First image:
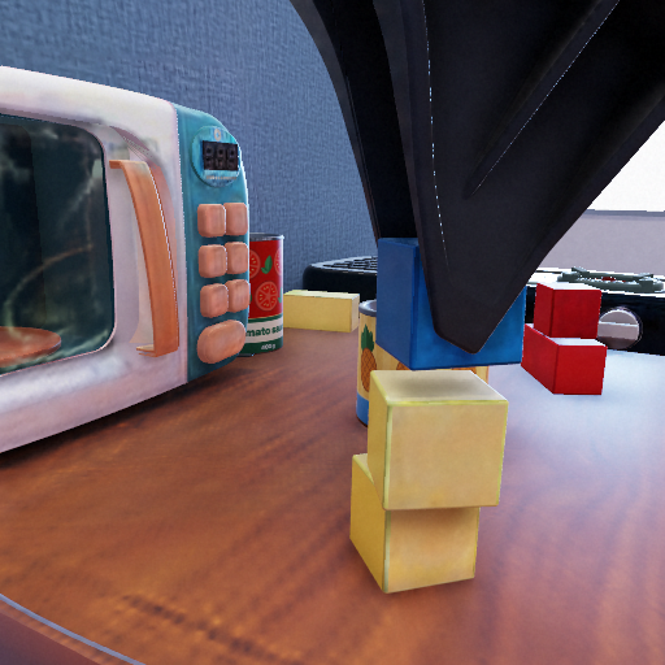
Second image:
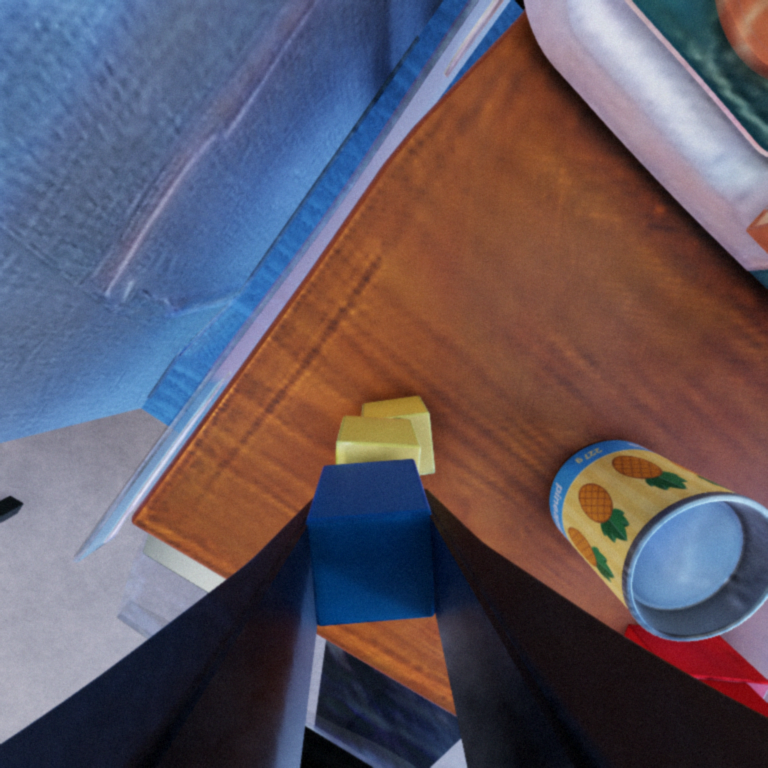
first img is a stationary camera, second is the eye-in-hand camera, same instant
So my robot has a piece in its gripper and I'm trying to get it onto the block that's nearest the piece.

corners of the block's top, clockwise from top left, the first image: [367, 369], [470, 368], [511, 400], [388, 402]
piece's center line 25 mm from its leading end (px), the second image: [372, 559]
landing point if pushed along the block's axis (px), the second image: [371, 489]
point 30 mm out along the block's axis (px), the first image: [440, 272]
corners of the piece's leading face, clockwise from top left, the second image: [322, 464], [414, 457], [418, 541], [331, 548]
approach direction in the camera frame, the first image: [-0.02, 0.98, 0.21]
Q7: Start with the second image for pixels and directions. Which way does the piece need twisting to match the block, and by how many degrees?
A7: Clockwise, 6.2°
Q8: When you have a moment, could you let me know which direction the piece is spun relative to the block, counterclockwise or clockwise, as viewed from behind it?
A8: Counterclockwise
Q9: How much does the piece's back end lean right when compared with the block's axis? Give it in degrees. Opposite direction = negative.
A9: 0.2
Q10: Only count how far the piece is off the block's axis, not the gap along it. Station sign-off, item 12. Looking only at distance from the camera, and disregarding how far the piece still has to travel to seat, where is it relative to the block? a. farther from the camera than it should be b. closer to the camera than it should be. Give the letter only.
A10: a
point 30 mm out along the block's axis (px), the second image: [379, 544]
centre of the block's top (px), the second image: [377, 484]
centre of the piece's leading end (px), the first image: [444, 354]
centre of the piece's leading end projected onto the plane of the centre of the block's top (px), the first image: [442, 385]
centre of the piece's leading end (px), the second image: [372, 504]
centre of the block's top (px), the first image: [433, 384]
